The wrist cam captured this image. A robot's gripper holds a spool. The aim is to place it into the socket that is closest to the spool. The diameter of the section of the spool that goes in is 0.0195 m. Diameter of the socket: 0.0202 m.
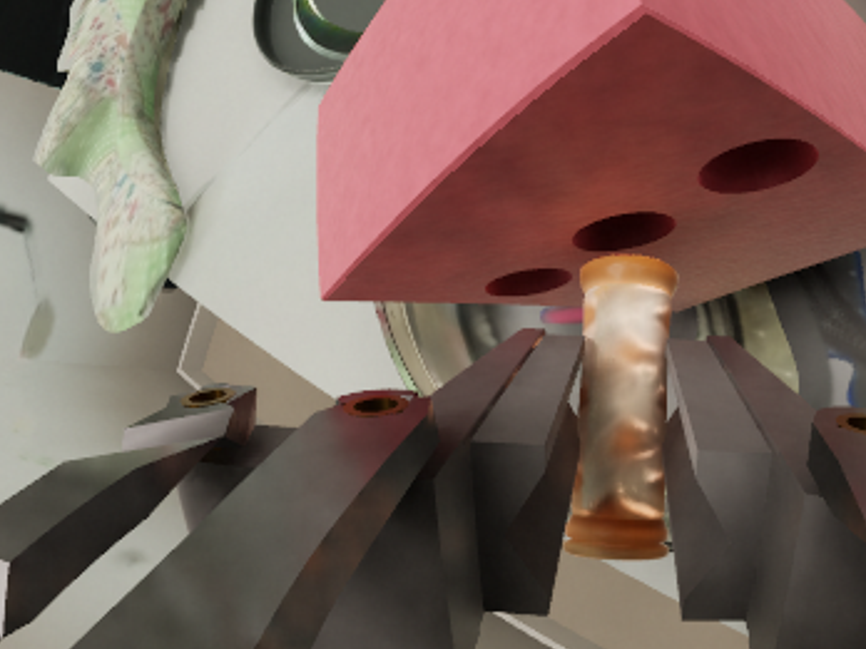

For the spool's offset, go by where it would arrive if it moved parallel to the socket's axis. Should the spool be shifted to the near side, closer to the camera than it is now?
Yes
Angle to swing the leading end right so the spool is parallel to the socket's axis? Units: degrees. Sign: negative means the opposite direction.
-12
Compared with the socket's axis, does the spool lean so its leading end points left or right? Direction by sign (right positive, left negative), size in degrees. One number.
12
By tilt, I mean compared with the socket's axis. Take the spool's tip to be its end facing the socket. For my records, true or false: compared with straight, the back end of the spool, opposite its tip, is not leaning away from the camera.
True
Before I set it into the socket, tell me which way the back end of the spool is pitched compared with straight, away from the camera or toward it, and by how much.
Toward the camera by 5°
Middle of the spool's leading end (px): [629, 271]
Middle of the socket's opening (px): [624, 233]
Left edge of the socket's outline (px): [572, 243]
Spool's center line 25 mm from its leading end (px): [623, 395]
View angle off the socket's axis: 70°
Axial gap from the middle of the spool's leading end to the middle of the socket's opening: 6.0 mm
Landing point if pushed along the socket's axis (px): [624, 244]
